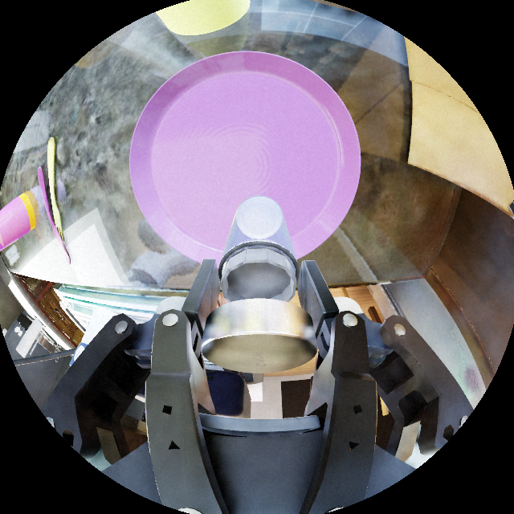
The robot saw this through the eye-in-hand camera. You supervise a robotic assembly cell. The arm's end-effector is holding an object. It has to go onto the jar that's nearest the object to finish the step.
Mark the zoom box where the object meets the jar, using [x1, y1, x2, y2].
[170, 240, 330, 400]
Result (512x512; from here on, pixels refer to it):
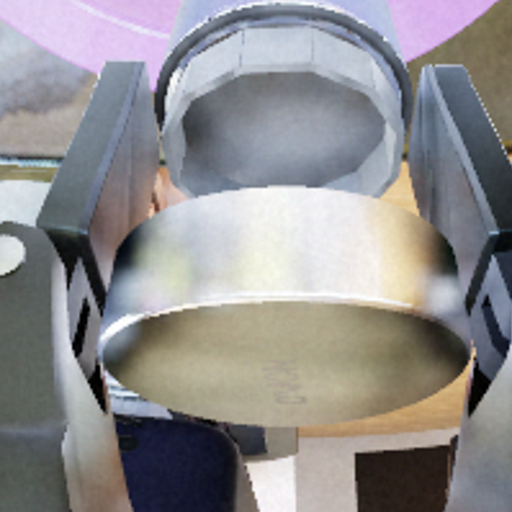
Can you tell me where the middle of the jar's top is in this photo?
(283, 160)
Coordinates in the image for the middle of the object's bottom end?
(285, 290)
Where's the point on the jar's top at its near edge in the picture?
(283, 61)
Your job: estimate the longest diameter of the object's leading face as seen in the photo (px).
341
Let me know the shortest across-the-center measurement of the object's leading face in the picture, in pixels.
167
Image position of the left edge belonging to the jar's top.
(162, 158)
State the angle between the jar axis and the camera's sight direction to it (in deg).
46
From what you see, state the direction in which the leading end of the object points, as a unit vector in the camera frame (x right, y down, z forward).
[0.01, -0.62, 0.78]
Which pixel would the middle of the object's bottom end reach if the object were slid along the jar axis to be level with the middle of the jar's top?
(285, 163)
